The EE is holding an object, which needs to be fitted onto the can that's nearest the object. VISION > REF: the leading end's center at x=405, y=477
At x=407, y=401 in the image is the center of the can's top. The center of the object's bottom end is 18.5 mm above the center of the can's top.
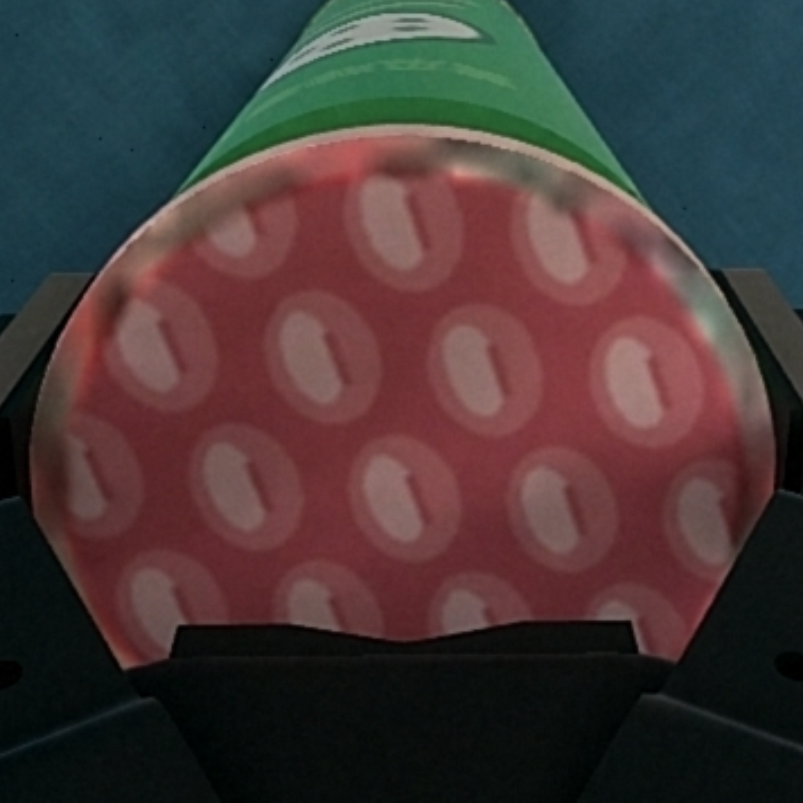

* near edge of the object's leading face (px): x=403, y=123
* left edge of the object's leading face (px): x=41, y=480
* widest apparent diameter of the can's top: 619 px
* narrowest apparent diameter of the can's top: 580 px
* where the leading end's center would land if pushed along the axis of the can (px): x=405, y=406

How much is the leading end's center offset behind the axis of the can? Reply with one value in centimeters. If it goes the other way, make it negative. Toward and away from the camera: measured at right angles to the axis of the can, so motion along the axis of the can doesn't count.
0.1

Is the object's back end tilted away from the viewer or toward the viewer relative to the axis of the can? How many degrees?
away, 4.0°

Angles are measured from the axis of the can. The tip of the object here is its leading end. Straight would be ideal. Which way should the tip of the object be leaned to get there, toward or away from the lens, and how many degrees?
Away from the lens, 4.0°
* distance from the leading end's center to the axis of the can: 0.1 cm
